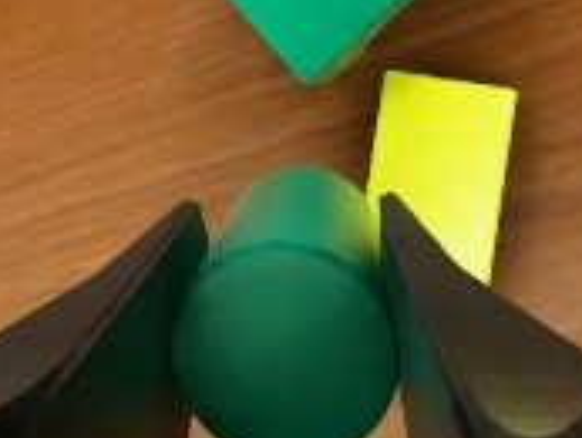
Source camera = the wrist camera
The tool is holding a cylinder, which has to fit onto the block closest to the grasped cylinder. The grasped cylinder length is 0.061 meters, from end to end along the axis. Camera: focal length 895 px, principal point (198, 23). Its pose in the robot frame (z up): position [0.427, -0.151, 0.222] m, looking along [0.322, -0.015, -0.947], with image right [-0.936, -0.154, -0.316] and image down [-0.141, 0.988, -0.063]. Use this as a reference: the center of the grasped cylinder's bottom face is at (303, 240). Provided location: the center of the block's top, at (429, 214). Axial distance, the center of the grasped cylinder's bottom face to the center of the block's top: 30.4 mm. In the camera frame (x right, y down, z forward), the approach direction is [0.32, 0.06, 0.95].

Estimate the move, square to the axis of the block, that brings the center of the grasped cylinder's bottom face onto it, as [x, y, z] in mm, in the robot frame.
[-21.5, -5.3, 0.0]

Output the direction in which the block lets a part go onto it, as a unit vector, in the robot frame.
[0.00, 0.00, -1.00]

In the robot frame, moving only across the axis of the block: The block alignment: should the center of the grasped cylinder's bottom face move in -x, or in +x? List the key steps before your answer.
Move right ≈ 22.0 mm, along [-0.99, -0.16, 0.00]
Move down in the image ≈ -1.8 mm, along [-0.16, 0.99, 0.00]
x: 22.0 × -0.99 + -1.8 × -0.16 = -21.5 mm
Final answer: -x

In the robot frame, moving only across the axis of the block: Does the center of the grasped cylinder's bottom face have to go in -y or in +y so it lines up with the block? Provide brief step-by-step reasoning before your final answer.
Move right ≈ 22.0 mm, along [-0.99, -0.16, 0.00]
Move down in the image ≈ -1.8 mm, along [-0.16, 0.99, 0.00]
y: 22.0 × -0.16 + -1.8 × 0.99 = -5.3 mm
Final answer: -y

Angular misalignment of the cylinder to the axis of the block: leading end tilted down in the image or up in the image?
up

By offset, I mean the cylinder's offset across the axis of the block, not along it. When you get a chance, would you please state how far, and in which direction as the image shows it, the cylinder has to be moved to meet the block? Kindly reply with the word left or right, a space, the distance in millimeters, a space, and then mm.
right 22.0 mm

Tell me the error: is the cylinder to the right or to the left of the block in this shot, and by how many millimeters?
To the left, 22.0 millimeters

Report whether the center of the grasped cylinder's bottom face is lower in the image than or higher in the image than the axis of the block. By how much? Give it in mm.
lower, 1.8 mm

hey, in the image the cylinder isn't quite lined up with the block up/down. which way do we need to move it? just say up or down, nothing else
up

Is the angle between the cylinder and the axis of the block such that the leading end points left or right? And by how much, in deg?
left, 10°

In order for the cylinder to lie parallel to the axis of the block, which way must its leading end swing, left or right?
right
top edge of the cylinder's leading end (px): (302, 164)
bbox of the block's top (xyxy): [344, 68, 518, 368]
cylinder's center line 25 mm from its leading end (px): (298, 279)
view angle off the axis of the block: 9°
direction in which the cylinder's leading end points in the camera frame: [0.15, -0.03, 0.99]
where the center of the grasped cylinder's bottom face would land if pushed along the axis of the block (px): (330, 218)
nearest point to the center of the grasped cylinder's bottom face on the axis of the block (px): (417, 236)
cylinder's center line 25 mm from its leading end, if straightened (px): (273, 264)
